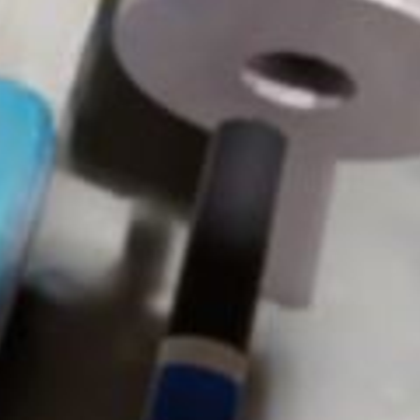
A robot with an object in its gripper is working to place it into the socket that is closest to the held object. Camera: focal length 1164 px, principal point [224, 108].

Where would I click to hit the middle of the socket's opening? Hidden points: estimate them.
[298, 81]
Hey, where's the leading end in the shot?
[253, 127]
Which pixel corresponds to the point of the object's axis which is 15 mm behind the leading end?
[223, 265]
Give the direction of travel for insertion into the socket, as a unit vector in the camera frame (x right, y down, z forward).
[0.21, -0.89, 0.41]
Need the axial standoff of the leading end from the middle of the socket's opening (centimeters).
0.26
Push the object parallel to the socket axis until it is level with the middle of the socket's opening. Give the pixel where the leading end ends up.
[259, 103]
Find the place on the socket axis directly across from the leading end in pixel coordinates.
[293, 106]
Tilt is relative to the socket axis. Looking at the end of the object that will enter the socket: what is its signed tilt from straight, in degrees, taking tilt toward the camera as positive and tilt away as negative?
-7.7°
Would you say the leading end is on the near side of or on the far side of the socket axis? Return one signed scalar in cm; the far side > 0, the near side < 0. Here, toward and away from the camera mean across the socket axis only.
0.65
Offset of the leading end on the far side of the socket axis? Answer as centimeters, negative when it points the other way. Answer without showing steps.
0.65
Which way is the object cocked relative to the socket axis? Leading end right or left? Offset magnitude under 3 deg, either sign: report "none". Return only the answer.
none
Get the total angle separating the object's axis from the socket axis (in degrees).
7.7
